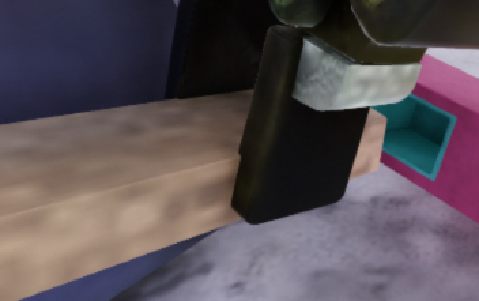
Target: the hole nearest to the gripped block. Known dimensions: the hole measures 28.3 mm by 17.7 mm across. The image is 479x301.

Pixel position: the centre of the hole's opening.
(403, 126)
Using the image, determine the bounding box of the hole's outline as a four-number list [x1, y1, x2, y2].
[361, 79, 451, 175]
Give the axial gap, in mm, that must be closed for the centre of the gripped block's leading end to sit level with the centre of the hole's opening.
21 mm
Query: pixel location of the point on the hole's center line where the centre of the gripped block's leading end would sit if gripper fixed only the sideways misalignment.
(350, 132)
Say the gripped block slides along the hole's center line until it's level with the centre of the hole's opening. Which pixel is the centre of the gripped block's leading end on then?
(404, 117)
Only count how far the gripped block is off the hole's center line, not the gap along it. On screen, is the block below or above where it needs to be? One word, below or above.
above
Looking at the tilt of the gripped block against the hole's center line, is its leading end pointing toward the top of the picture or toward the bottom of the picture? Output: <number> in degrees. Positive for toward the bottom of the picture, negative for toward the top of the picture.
-8
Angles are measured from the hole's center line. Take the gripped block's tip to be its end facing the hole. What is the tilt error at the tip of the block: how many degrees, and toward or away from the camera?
10° toward the camera
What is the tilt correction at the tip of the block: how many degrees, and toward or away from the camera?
10° away from the camera
